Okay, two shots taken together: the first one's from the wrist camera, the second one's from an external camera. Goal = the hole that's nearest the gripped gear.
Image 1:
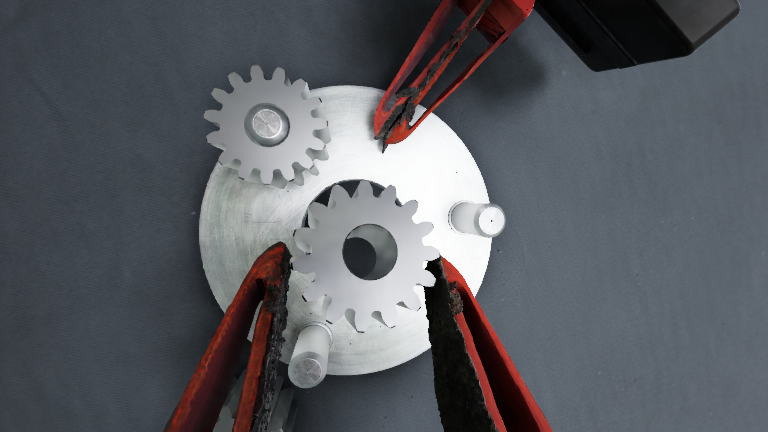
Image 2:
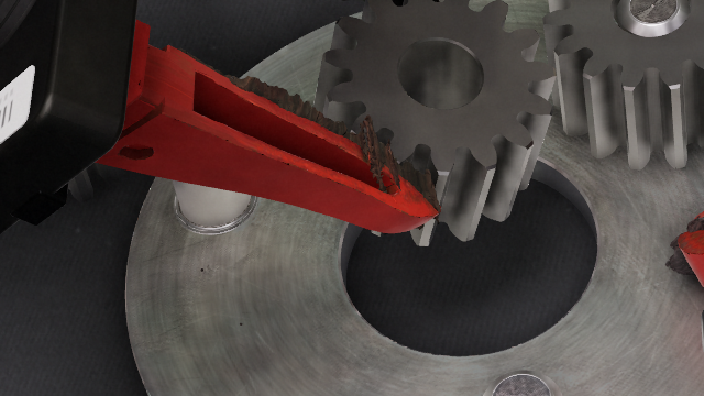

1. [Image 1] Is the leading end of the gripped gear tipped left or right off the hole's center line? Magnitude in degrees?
Left, 7 degrees

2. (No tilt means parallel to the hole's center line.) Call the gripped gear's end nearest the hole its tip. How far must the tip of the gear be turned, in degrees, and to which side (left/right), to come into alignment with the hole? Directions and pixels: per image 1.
7 degrees, right

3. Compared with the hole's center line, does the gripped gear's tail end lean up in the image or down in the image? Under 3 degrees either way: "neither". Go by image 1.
Up

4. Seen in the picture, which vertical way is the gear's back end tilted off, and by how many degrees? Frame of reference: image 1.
Up, 15°

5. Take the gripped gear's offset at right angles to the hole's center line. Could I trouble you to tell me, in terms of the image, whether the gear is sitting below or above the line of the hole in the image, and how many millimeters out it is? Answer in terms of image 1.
Below, 6 mm

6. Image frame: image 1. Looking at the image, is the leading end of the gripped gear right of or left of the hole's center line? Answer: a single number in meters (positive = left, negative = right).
0.002
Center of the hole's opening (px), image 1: (357, 233)
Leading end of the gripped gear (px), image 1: (356, 257)
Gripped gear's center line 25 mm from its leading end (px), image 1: (370, 251)
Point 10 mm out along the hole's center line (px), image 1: (358, 236)
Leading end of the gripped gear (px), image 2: (419, 150)
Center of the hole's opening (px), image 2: (468, 247)
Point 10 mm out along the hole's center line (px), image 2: (462, 216)
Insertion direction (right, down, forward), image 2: [0.15, 0.61, 0.78]
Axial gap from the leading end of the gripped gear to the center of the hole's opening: 0.029 m
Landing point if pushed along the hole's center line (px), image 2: (438, 243)
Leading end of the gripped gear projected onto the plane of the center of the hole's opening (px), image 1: (353, 245)
